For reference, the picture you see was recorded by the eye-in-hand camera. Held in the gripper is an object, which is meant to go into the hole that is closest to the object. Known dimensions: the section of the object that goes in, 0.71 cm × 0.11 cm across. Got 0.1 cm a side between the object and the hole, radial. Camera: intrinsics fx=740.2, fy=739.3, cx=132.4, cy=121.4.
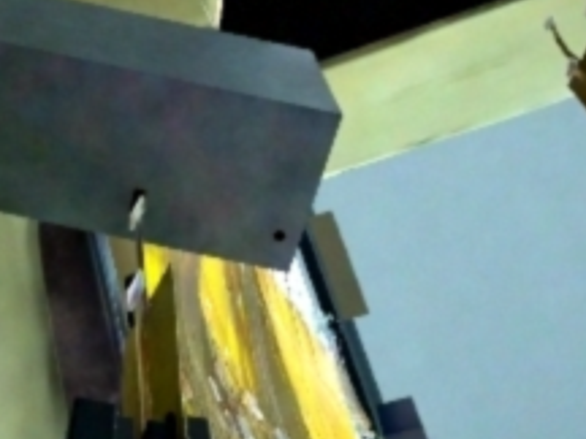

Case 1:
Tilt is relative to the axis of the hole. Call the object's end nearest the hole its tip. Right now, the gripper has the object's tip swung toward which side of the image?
Left
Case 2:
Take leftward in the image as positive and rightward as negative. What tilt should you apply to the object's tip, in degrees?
-5°
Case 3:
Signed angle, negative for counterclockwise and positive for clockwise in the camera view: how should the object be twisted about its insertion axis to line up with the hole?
-14°
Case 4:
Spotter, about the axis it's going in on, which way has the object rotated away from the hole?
Clockwise
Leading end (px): (136, 206)
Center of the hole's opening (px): (137, 205)
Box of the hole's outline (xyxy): [128, 189, 146, 221]
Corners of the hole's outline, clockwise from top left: (134, 189), (146, 191), (139, 221), (128, 219)
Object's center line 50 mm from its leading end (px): (141, 330)
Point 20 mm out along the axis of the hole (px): (131, 247)
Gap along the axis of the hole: 1 mm
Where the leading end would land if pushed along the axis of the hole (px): (136, 204)
